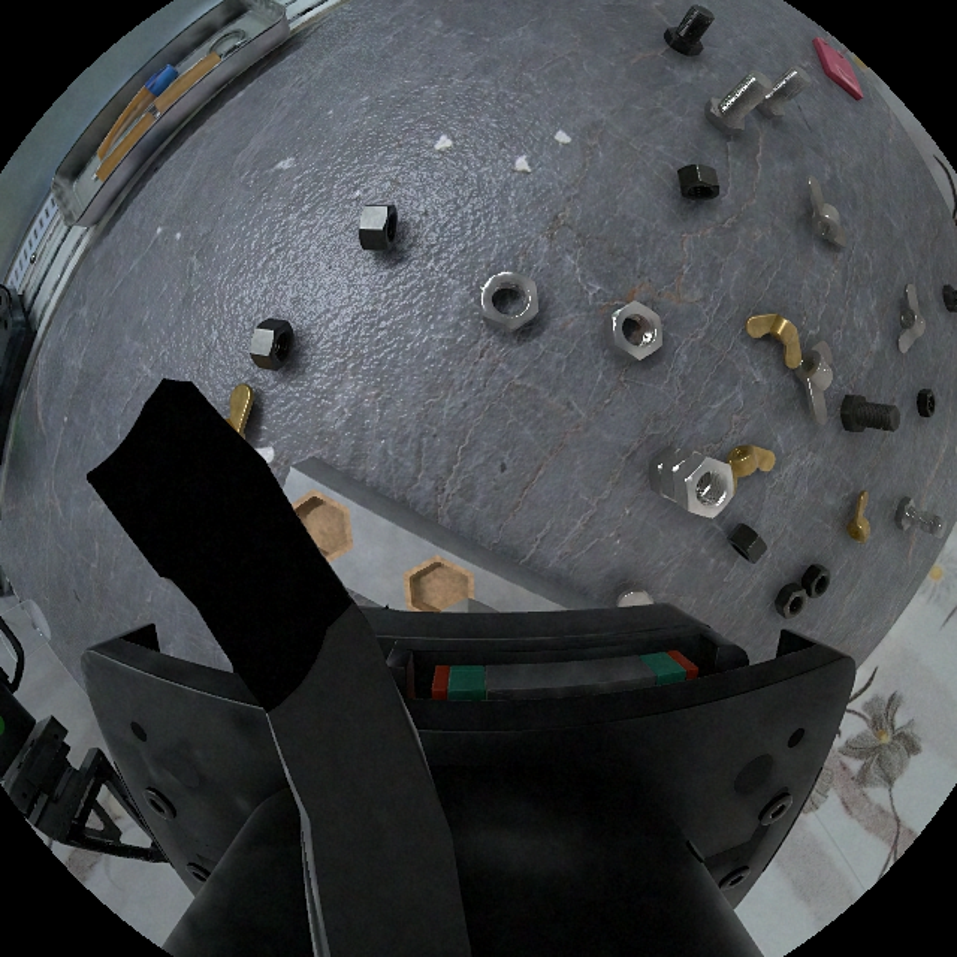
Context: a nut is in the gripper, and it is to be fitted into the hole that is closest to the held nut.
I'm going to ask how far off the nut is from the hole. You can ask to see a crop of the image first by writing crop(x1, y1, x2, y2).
crop(340, 500, 570, 730)
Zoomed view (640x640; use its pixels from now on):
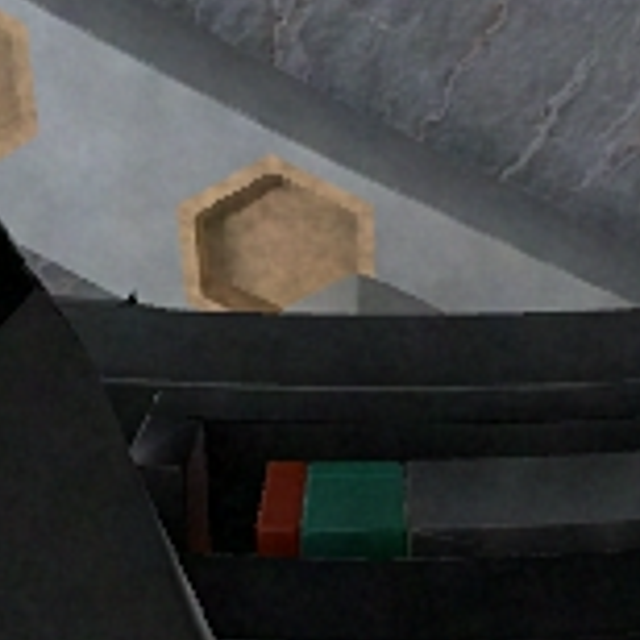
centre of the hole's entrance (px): [277, 256]
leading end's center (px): [361, 358]
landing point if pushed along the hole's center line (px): [364, 248]

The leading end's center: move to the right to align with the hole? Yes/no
no

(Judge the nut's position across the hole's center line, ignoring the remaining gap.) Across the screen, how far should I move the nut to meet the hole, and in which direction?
13.2 mm to the left

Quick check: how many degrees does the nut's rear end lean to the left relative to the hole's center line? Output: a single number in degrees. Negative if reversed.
0

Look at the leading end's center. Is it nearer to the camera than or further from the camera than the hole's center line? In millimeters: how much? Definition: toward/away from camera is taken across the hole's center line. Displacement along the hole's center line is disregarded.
3.0 mm nearer
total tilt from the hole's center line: 2°
